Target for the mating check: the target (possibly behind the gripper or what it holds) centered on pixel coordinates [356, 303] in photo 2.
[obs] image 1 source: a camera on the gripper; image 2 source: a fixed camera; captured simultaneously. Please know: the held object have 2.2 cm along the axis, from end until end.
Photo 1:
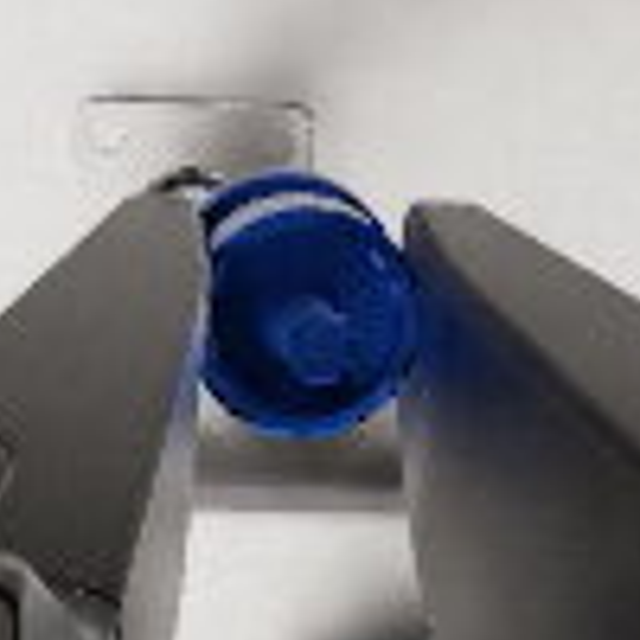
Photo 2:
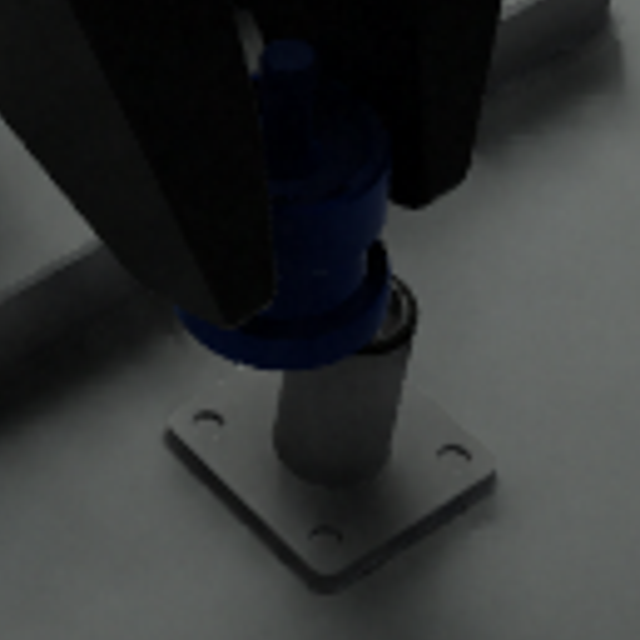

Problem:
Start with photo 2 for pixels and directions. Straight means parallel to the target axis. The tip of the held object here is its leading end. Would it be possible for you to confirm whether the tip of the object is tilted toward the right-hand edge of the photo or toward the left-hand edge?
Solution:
It is tilted toward the right-hand edge.
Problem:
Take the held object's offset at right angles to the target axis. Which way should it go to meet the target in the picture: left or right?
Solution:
Right
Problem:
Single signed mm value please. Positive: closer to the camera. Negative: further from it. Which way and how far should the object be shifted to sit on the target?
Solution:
-2.9
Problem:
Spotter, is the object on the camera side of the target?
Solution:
Yes
